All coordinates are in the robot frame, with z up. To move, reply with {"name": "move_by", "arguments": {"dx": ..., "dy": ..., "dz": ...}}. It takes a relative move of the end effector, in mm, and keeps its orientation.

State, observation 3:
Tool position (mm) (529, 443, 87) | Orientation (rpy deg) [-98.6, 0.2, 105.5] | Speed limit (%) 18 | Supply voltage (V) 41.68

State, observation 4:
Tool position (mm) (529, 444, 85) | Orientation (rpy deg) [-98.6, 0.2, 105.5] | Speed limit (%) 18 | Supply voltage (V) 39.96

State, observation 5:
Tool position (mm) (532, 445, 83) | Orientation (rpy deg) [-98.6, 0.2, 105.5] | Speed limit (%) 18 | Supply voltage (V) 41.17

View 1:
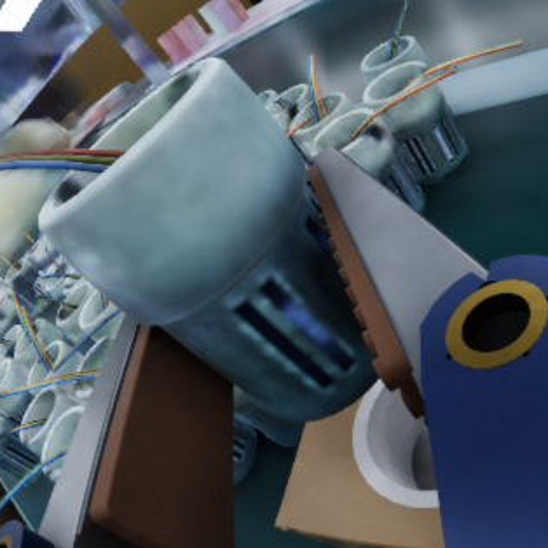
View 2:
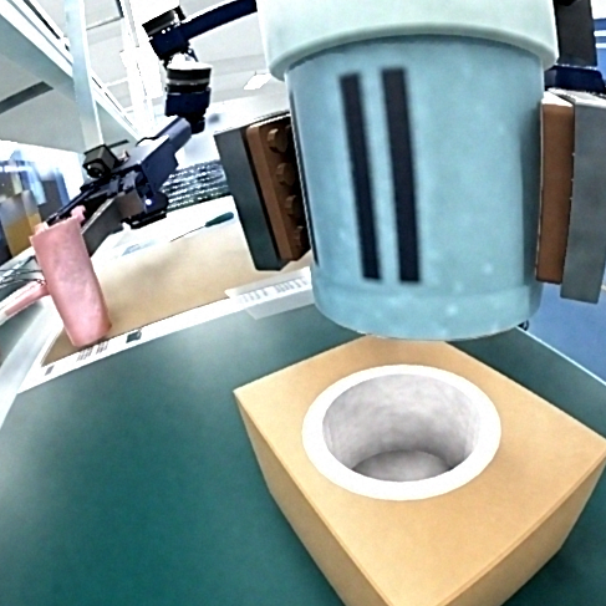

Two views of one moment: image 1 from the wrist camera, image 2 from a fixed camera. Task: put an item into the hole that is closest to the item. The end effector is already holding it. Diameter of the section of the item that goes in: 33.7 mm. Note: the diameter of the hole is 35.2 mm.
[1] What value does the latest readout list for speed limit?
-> 18%

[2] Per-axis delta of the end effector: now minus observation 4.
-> (3, 1, -2)
